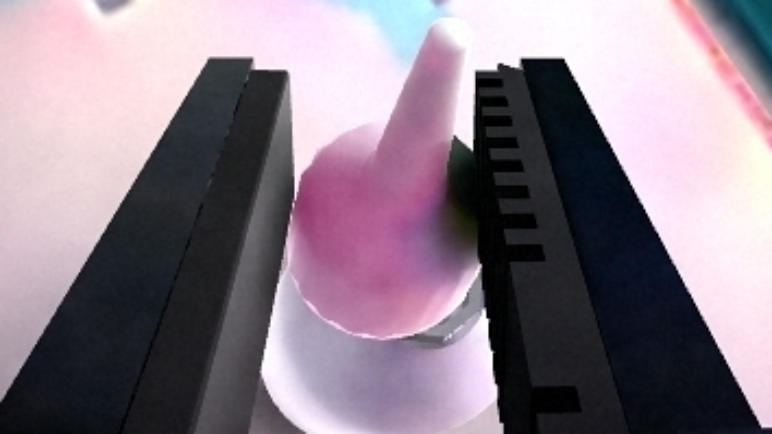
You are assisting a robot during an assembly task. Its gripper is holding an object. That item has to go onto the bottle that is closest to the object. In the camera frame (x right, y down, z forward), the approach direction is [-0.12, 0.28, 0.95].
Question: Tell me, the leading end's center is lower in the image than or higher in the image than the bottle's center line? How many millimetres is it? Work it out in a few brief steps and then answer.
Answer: Leading end at (380, 252), bottle at (430, 283)
Gap along the axis ≈ 34.4 mm
Pushed straight on, it lands at (362, 312)
Its miss has a component of 29.5 px toward the bottom of the picture
Scale that way ≈ 8.58 px/mm
Offset = 29.5 / 8.58 = 3.4 mm
=> 3.4 mm lower
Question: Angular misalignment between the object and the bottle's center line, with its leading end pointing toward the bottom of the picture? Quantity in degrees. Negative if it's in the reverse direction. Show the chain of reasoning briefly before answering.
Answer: Leading end at (380, 252)
30 mm back along its center line: (432, 70)
If it were straight, that would be at (410, 158)
The difference has a component of 91.9 px toward the top of the picture
At about 14.74 px/mm, that's 91.9 / 14.74 = 6.2 mm
Its top leans asin(6.2 / 30) = 12° that way, so its leading end points toward the bottom of the picture
=> 12
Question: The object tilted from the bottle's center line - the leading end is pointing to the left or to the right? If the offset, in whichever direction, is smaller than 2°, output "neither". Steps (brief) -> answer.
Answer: Leading end at (380, 252)
30 mm back along its center line: (432, 70)
If it were straight, that would be at (410, 158)
The difference has a component of 22.2 px to the right
At about 15.45 px/mm, that's 22.2 / 15.45 = 1.4 mm
Its top leans asin(1.4 / 30) = 3° that way, so its leading end points to the left
=> Left
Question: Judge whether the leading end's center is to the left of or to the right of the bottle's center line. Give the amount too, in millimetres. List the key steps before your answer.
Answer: Leading end at (380, 252), bottle at (430, 283)
Gap along the axis ≈ 34.4 mm
Pushed straight on, it lands at (362, 312)
Its miss has a component of 68.3 px to the left
Scale that way ≈ 8.62 px/mm
Offset = 68.3 / 8.62 = 7.9 mm
=> 7.9 mm left
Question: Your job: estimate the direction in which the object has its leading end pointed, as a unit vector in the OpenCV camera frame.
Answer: [-0.16, 0.47, 0.87]
